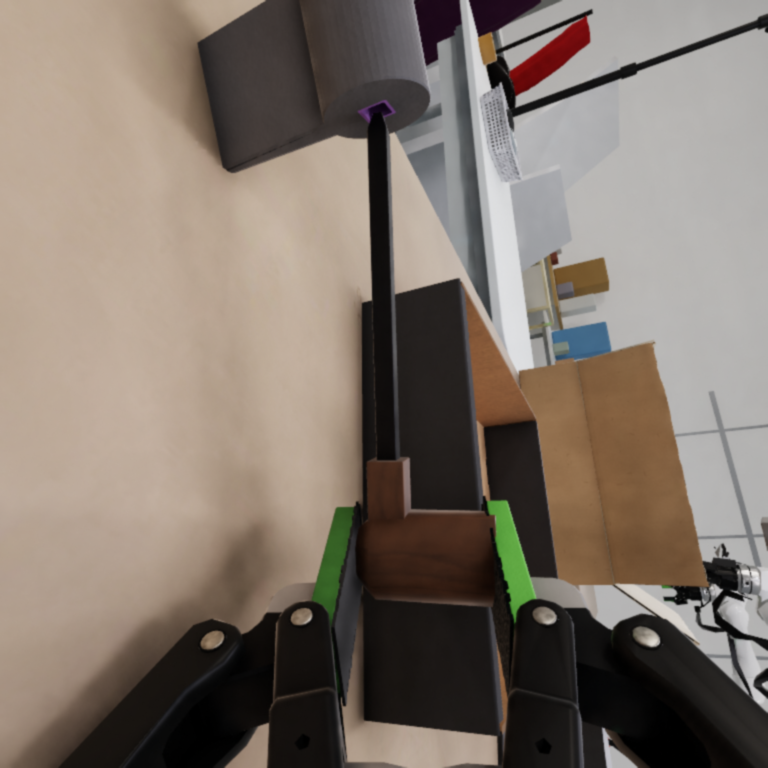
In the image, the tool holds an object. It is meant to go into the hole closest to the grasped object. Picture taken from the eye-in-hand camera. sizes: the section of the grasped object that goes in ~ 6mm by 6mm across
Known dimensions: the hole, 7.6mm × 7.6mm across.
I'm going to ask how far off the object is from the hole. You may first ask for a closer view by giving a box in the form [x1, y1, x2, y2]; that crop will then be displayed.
[320, 80, 460, 220]
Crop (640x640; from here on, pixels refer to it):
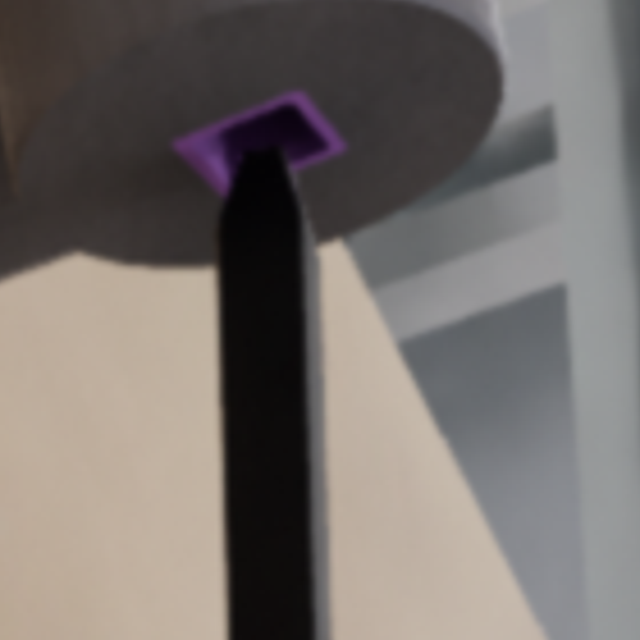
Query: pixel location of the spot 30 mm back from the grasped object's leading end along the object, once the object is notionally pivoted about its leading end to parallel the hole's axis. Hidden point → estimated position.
(349, 600)
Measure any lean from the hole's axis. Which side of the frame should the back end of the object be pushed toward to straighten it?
Right
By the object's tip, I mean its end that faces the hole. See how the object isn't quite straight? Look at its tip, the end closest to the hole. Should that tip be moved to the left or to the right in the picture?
Left
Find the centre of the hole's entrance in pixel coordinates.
(260, 146)
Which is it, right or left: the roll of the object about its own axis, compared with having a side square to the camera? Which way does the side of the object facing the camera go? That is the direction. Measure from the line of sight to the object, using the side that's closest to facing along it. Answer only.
left
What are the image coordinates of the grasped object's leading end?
(265, 156)
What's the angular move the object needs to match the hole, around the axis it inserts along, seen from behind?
9 degrees counterclockwise
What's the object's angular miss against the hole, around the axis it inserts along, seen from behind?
9 degrees clockwise
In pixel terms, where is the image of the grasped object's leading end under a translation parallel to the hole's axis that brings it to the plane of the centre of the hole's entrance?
(263, 147)
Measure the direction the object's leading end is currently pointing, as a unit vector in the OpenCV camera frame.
[-0.03, -1.00, 0.03]
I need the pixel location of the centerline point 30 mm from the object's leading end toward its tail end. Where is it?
(278, 596)
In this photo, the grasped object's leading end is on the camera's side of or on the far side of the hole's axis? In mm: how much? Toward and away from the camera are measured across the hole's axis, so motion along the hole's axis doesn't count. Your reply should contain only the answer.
far side, 0.3 mm
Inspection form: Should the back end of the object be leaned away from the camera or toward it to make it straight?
The back end should be leaned 5° away from the camera.
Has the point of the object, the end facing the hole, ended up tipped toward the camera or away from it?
Away from it
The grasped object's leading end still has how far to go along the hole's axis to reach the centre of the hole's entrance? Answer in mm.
0.6 mm
